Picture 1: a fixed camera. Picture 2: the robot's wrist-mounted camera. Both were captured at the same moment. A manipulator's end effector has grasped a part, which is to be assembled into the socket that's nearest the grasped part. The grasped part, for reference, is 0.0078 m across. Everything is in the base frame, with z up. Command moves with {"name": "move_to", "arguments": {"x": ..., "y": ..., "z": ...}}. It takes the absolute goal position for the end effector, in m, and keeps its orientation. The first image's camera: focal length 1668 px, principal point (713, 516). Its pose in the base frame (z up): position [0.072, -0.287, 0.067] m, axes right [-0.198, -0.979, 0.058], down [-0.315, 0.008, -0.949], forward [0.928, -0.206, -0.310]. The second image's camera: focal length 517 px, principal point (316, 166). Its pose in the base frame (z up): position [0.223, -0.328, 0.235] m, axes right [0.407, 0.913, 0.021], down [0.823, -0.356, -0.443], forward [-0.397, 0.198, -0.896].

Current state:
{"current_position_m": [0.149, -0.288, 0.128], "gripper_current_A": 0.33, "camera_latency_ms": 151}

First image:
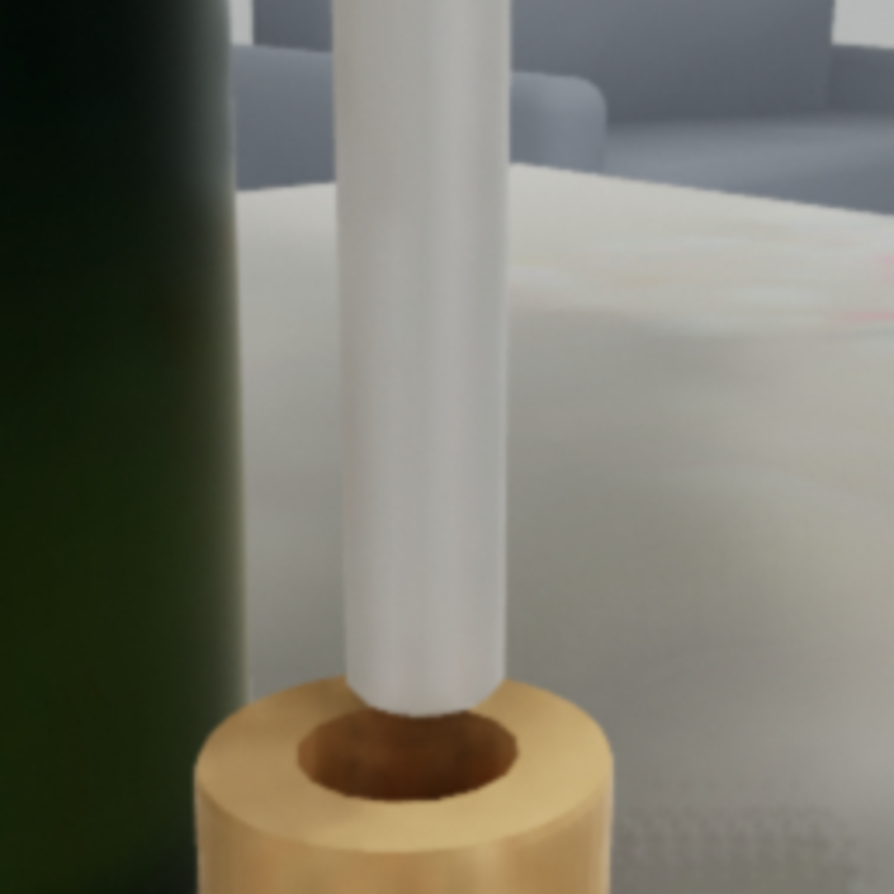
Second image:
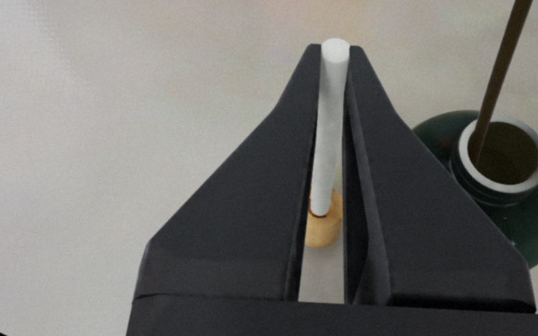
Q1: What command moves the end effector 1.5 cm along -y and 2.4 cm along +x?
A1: {"name": "move_to", "arguments": {"x": 0.173, "y": -0.303, "z": 0.128}}
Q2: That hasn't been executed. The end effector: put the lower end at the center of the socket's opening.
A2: {"name": "move_to", "arguments": {"x": 0.147, "y": -0.287, "z": 0.125}}
